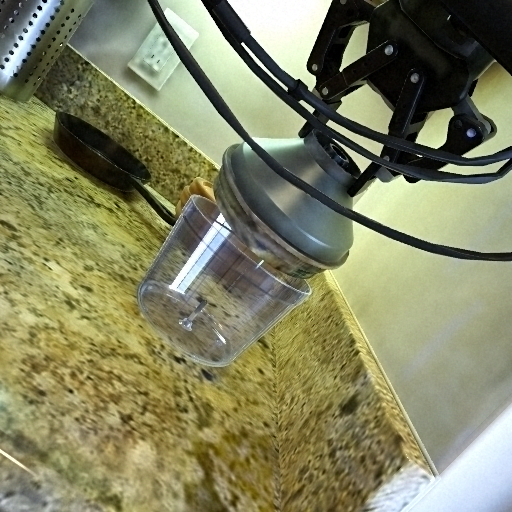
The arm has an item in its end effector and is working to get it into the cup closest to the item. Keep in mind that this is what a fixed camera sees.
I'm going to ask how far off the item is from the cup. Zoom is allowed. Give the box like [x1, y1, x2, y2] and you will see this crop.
[140, 120, 400, 380]
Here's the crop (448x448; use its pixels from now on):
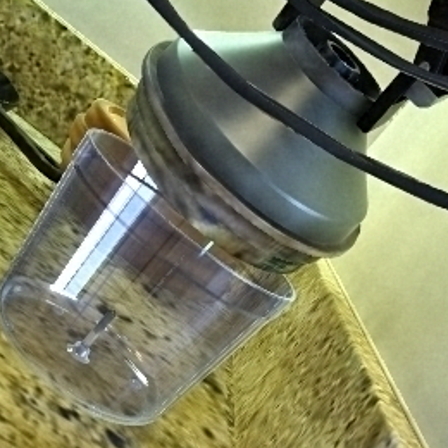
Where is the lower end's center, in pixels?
(221, 178)
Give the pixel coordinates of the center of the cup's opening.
(194, 212)
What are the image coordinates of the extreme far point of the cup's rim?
(206, 198)
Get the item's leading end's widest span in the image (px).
239
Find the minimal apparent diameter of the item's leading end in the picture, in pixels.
97
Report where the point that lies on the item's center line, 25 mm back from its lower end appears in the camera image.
(254, 146)
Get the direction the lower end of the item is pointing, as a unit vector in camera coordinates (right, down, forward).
[-0.64, 0.62, 0.46]
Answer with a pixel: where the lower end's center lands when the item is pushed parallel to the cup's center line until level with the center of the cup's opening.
(193, 212)
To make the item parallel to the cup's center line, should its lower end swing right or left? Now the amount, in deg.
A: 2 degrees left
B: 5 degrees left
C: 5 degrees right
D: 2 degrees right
C
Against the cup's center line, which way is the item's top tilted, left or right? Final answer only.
right
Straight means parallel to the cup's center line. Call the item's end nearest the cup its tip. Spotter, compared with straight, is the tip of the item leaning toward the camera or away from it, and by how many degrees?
Away from the camera, 17°
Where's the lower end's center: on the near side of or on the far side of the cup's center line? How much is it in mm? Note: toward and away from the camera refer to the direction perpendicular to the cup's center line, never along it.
Can't tell exactly from this view: probably between 14 mm to the near side and 8 mm to the far side. I'd look again from closer, or from another side.
